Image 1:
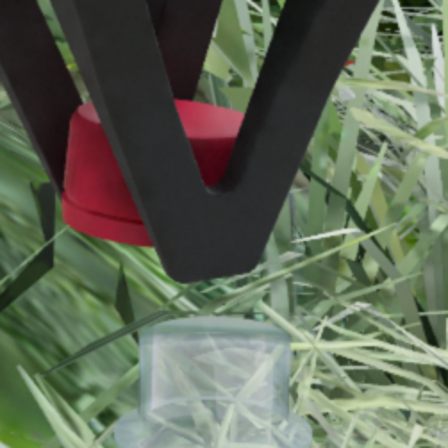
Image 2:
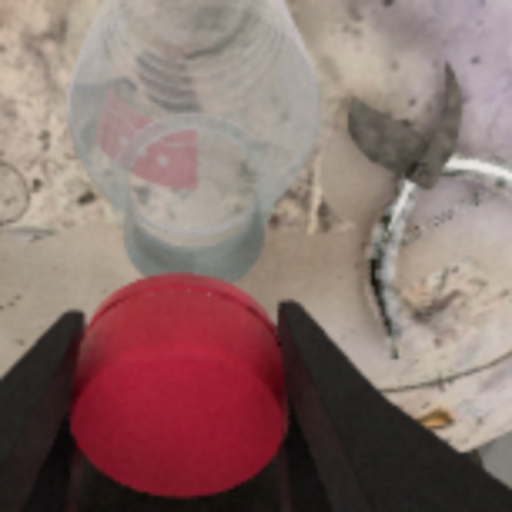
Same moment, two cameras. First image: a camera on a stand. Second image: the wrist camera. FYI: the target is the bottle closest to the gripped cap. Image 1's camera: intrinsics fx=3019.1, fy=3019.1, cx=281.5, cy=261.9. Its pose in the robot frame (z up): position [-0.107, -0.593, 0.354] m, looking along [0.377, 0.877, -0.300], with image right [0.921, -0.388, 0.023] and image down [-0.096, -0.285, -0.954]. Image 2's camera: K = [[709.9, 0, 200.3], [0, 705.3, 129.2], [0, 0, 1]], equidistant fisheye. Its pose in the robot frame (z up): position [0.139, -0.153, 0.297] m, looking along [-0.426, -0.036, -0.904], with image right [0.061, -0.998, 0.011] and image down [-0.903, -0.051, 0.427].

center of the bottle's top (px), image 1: [214, 340]
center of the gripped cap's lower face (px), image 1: [159, 224]
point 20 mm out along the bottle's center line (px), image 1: [216, 223]
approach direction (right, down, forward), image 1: [-0.02, 0.95, 0.30]
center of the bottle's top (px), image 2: [193, 238]
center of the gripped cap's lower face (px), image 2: [181, 355]
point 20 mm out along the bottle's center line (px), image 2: [193, 310]
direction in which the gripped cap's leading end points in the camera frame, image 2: [0.00, -0.35, 0.94]
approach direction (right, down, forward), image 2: [-0.01, -0.43, 0.90]
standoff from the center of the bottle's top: 20.4 mm
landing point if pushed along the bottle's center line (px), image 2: [182, 279]
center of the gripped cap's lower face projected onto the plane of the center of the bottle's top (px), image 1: [158, 343]
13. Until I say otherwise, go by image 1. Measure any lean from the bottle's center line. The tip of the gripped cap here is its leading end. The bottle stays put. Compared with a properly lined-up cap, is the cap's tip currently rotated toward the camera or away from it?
The tip is rotated 3° toward the camera.
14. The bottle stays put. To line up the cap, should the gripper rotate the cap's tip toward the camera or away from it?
Rotate the tip 3° away from the camera.
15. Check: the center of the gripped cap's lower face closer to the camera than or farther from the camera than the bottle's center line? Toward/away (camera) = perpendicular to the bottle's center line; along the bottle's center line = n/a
closer
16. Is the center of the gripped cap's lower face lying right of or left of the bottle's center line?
left
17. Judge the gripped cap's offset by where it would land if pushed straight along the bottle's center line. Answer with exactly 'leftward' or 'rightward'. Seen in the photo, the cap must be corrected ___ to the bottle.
rightward
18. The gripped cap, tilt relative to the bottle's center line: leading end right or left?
left
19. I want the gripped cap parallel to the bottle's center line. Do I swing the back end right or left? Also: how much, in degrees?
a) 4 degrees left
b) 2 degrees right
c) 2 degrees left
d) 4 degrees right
a
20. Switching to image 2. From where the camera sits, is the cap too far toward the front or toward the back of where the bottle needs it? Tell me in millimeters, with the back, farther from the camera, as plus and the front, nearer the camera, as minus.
+9.2 mm
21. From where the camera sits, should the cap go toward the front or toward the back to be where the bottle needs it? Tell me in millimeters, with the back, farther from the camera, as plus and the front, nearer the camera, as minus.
-9.2 mm
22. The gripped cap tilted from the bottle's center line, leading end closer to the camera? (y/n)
no
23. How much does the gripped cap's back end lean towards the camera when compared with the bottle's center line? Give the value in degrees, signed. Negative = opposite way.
5
